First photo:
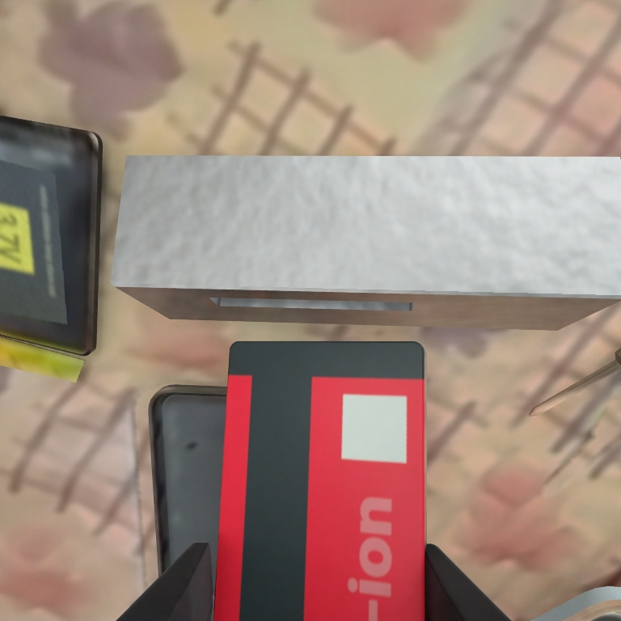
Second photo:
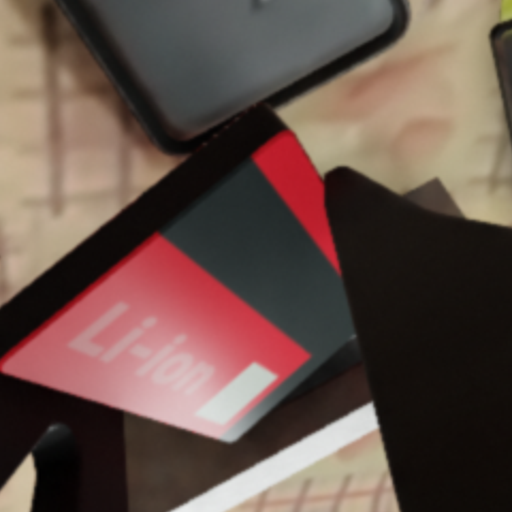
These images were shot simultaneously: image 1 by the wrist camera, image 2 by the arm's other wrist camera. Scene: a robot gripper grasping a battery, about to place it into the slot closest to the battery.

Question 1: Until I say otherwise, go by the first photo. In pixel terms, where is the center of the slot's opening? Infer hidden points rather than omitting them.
(312, 304)
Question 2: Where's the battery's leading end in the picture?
(325, 342)
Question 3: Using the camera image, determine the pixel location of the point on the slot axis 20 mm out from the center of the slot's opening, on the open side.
(307, 404)
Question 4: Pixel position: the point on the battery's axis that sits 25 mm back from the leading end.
(321, 473)
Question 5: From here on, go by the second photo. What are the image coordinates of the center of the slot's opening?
(329, 353)
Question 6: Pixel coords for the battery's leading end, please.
(306, 356)
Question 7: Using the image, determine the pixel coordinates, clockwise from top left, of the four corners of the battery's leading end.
(215, 413), (374, 275), (395, 299), (231, 444)
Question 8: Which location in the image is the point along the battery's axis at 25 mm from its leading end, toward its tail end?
(260, 320)
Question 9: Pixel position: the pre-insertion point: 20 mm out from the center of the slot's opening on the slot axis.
(301, 331)
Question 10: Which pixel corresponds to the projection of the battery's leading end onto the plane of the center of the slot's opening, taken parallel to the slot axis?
(316, 363)
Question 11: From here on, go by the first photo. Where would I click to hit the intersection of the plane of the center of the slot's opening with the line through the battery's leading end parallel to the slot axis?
(326, 304)
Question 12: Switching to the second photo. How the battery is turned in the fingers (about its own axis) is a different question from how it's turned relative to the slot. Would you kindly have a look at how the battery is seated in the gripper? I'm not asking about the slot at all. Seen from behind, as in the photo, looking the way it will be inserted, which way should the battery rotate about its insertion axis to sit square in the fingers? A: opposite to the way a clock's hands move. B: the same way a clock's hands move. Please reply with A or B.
B
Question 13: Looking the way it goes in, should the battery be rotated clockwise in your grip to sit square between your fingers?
Yes
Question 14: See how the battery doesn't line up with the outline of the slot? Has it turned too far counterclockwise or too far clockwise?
counterclockwise
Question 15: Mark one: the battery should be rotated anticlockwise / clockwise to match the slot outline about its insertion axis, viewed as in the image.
clockwise
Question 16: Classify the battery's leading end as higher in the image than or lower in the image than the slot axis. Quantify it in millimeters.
2 mm lower
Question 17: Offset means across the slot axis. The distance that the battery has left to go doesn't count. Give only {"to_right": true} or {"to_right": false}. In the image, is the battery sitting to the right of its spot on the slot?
{"to_right": false}
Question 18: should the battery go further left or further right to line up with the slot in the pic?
further right
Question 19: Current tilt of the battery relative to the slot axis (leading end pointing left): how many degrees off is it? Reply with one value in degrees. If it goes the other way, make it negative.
-1
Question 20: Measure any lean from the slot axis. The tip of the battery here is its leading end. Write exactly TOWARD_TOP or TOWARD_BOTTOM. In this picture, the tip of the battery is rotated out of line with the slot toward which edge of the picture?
TOWARD_BOTTOM
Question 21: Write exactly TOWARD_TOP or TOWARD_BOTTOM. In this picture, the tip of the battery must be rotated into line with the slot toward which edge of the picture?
TOWARD_TOP
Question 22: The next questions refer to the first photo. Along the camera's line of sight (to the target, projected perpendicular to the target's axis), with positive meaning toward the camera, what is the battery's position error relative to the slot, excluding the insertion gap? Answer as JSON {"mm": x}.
{"mm": 1}
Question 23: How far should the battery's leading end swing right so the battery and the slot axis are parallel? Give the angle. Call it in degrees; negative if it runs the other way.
1
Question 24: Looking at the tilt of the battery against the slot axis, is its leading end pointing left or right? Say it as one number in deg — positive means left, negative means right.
1
